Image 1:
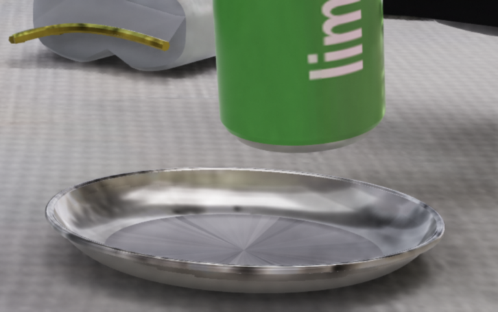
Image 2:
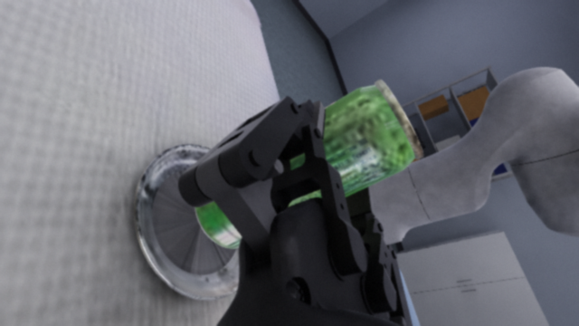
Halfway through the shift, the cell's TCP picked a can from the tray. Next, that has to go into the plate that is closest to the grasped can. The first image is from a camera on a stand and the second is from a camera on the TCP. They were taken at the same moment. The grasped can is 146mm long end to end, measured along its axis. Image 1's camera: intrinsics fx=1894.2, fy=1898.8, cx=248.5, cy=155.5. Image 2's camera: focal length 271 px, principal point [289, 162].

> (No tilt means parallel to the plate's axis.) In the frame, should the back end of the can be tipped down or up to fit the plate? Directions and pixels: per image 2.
down

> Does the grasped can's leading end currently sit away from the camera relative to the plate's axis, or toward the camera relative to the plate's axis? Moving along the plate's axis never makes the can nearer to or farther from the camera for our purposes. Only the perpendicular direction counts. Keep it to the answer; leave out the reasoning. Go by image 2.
Toward

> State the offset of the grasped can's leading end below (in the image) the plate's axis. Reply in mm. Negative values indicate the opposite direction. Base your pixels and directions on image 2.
+2.1

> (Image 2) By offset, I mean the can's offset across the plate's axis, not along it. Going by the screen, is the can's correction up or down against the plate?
The correction is up on the screen.

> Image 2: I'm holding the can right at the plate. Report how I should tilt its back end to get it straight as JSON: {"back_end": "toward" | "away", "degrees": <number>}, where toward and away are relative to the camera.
{"back_end": "toward", "degrees": 8}

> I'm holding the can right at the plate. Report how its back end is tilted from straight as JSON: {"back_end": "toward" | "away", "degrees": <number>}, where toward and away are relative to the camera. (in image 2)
{"back_end": "away", "degrees": 8}
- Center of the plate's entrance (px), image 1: [245, 212]
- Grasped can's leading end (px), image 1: [303, 128]
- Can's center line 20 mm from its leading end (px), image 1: [300, 72]
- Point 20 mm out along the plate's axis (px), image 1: [247, 154]
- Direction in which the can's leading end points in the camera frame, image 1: [0.05, 0.93, 0.36]
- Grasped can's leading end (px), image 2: [218, 215]
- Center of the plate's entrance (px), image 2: [212, 214]
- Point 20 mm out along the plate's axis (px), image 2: [228, 208]
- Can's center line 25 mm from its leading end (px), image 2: [244, 201]
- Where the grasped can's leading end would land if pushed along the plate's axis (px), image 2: [194, 224]
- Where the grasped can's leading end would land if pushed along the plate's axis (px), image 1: [299, 206]
